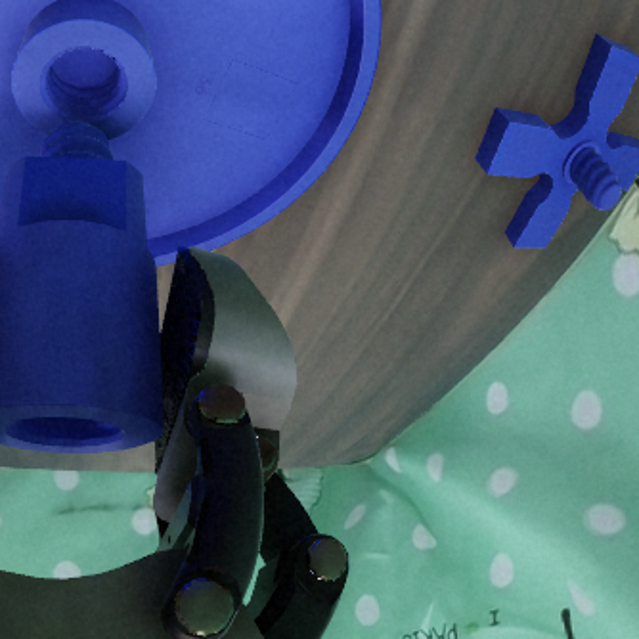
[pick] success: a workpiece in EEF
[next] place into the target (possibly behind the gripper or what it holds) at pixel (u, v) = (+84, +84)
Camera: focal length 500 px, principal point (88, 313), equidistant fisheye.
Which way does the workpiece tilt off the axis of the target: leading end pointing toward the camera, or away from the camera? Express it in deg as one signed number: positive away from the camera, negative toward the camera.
-9.2

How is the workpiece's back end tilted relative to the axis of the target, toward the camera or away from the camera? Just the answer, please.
Away

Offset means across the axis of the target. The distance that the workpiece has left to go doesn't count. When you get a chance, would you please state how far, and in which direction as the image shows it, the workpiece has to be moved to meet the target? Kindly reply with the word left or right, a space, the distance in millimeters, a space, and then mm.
right 1 mm

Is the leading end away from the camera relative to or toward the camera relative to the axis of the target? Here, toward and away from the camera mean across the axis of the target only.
Away

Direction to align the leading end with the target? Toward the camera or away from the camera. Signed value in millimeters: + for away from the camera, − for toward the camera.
-17

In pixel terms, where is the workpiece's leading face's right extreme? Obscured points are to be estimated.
(105, 142)

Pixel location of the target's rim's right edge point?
(127, 87)

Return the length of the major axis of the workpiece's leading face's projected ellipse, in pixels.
57

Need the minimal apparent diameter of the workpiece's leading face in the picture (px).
41

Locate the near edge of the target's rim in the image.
(86, 45)

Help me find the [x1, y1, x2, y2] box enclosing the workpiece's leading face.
[48, 119, 105, 160]

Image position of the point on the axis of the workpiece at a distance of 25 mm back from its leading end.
(73, 200)

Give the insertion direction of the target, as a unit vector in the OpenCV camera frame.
[0.02, -0.80, 0.60]

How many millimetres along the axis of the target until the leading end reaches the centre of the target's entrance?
5 mm

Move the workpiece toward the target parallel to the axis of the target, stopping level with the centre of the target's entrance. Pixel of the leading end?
(77, 131)

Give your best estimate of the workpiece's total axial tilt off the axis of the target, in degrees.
9.2
